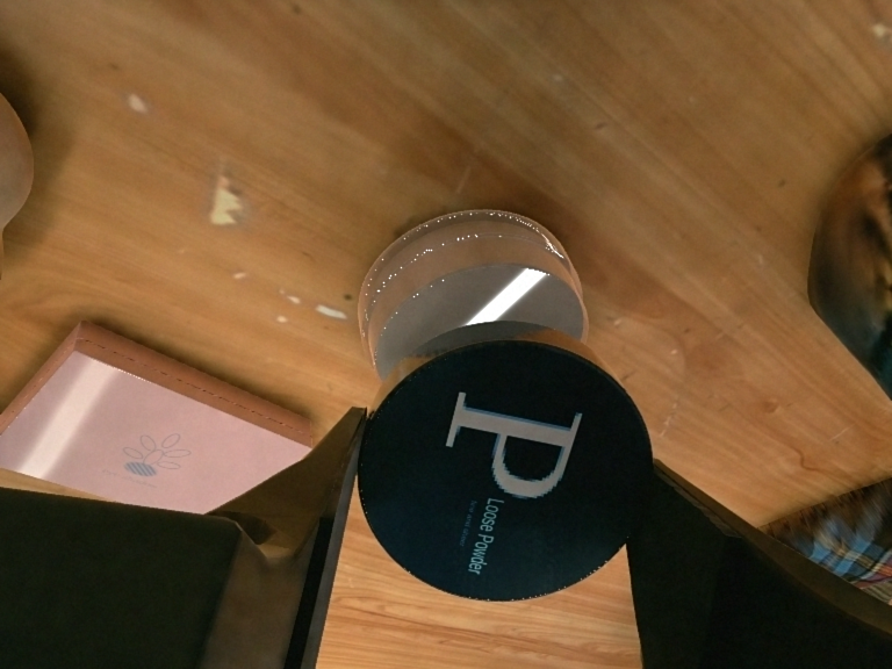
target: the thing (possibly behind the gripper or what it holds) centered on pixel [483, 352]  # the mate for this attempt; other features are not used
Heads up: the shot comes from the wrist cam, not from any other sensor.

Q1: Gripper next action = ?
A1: Tilt the held object's rear end 3 degrees to the right and 27 degrees away from the viewer, pivoting on its leading end. Shift the held object 3 mm to the right and 3 mm toward the viewer. Then push it straight on.
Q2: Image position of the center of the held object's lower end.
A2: [500, 450]
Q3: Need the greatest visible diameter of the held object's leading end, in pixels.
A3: 273
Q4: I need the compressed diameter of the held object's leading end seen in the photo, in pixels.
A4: 242
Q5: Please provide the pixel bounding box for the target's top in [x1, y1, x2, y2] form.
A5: [374, 265, 588, 423]
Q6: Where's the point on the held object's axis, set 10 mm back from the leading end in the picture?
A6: [503, 472]
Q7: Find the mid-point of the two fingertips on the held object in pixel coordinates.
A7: [510, 426]
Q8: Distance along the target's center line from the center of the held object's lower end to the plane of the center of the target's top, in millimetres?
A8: 28 mm
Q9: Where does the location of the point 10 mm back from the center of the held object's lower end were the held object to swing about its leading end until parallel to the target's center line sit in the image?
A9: [511, 486]
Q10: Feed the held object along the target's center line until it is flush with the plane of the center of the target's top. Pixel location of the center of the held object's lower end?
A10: [473, 365]
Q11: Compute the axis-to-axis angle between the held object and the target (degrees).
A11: 27
